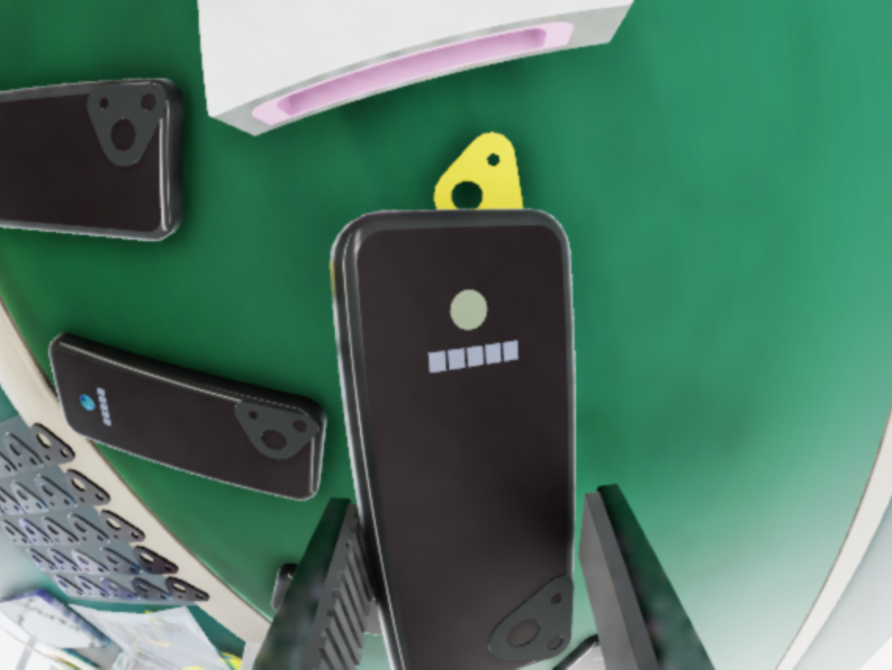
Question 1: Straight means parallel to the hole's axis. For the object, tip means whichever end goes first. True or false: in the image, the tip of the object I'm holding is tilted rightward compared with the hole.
True

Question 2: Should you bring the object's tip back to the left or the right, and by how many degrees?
The left, 10°

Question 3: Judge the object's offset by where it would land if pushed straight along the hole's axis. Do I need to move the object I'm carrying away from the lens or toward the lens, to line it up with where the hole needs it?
I need to move it toward the lens.

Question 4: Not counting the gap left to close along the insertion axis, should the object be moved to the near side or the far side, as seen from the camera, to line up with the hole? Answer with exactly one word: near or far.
near

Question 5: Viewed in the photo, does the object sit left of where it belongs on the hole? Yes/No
No

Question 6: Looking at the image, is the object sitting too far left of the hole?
No

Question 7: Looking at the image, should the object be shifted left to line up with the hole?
Yes
